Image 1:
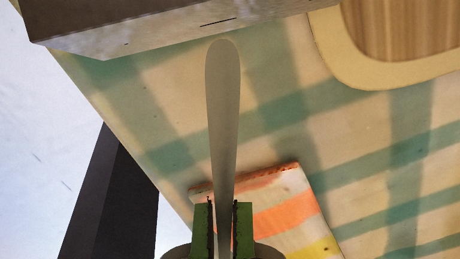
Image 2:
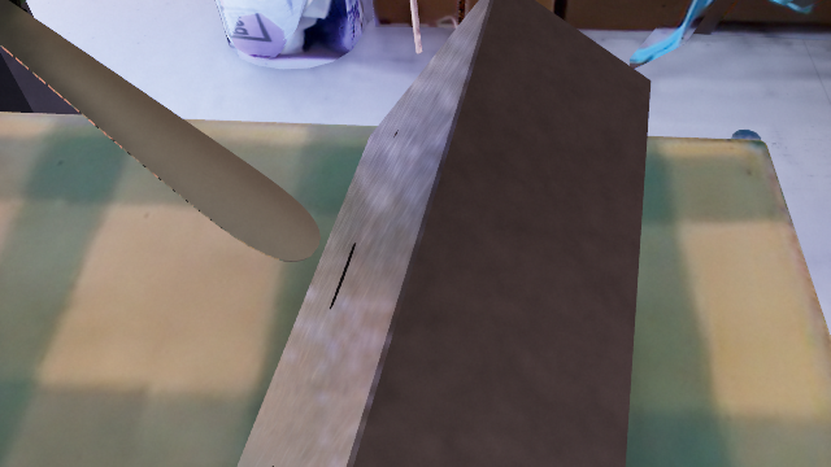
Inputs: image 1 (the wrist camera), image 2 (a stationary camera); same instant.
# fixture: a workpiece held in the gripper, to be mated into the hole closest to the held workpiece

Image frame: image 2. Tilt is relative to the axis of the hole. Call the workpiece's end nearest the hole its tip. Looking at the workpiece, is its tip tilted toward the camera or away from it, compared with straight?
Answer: toward
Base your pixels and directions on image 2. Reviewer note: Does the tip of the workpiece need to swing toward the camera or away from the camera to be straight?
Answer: The tip needs to swing 11.8° away from the camera.
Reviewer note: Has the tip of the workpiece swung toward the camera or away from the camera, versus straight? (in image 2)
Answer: The tip has swung 11.8° toward the camera.
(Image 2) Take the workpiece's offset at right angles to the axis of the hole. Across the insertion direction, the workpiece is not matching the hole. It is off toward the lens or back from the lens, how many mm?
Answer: Toward the lens, 2.3 mm.
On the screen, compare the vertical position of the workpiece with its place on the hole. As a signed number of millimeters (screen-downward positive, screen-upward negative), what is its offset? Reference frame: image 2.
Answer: -1.3 mm
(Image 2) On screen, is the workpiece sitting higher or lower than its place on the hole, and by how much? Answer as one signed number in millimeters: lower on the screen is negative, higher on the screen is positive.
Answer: +1.3 mm
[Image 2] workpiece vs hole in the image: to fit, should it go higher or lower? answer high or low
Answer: low
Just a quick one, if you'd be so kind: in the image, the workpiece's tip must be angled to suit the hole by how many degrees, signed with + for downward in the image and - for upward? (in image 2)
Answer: -7.4°
